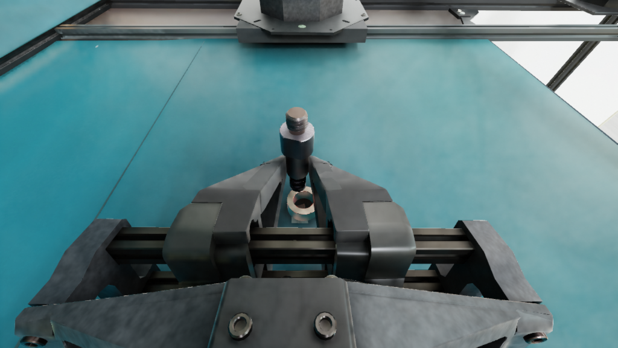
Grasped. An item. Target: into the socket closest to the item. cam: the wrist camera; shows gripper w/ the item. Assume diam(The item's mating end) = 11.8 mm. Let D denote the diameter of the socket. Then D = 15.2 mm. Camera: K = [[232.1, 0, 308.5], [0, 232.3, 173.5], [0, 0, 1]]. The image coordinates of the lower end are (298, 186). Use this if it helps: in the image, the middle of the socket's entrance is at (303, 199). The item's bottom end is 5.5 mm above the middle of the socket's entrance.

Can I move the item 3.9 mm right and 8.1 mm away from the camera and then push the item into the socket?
Not yet. That move goes the wrong way. Move the item 3.9 mm right and 8.1 mm towards the camera. Then guide it straight in.
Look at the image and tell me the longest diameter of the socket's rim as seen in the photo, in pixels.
21 px
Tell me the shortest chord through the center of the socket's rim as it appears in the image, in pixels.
17 px
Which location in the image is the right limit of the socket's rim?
(313, 199)
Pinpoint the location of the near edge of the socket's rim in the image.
(303, 208)
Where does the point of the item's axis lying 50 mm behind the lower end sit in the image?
(297, 136)
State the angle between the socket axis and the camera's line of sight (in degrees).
33°
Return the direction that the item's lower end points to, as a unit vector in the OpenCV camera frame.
[-0.03, 0.62, 0.78]
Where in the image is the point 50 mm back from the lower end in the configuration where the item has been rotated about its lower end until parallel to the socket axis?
(295, 135)
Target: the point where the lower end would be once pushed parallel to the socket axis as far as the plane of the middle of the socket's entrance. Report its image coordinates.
(298, 190)
